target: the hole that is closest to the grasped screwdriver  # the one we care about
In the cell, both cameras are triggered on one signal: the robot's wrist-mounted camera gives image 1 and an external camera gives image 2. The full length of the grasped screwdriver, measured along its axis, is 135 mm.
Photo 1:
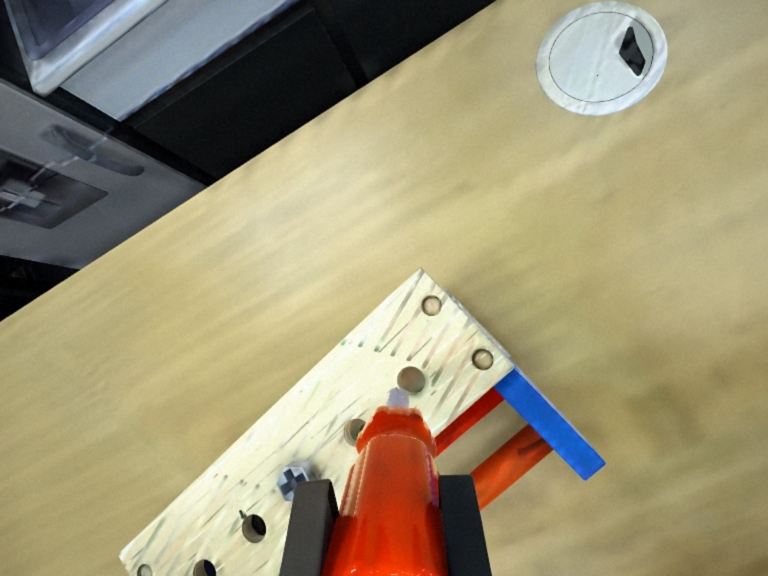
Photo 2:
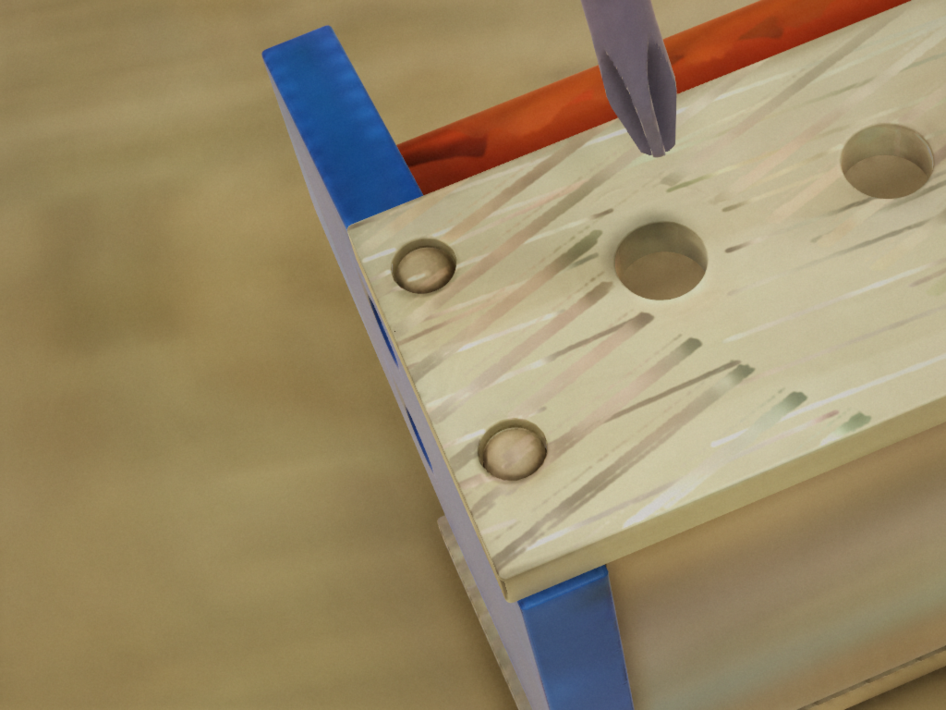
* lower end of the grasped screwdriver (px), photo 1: (397, 391)
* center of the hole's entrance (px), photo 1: (410, 380)
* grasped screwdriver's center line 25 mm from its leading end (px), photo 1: (397, 409)
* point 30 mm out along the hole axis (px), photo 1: (397, 386)
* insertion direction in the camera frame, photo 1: [0.26, 0.11, 0.96]
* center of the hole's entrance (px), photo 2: (661, 260)
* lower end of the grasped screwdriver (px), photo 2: (658, 149)
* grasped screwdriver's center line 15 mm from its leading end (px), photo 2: (636, 73)
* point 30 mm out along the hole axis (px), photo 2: (649, 151)
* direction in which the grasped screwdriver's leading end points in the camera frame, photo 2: [0.27, 0.67, 0.69]
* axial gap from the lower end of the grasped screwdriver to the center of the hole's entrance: 27.2 mm
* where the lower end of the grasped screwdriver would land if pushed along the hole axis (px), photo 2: (669, 247)
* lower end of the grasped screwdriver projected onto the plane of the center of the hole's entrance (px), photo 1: (409, 385)

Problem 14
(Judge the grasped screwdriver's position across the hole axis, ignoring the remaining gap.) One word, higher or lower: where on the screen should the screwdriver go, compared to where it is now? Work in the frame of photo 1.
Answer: higher

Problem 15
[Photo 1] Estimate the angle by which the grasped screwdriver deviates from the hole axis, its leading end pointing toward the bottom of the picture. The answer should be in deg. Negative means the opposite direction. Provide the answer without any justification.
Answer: -10

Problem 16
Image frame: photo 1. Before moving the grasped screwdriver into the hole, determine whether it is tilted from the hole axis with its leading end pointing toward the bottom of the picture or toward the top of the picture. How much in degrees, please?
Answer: 10° up

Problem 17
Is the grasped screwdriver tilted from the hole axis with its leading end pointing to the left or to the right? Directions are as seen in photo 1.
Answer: left

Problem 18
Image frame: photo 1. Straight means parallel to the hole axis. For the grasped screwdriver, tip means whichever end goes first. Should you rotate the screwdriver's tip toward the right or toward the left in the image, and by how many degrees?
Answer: Toward the right, 13°
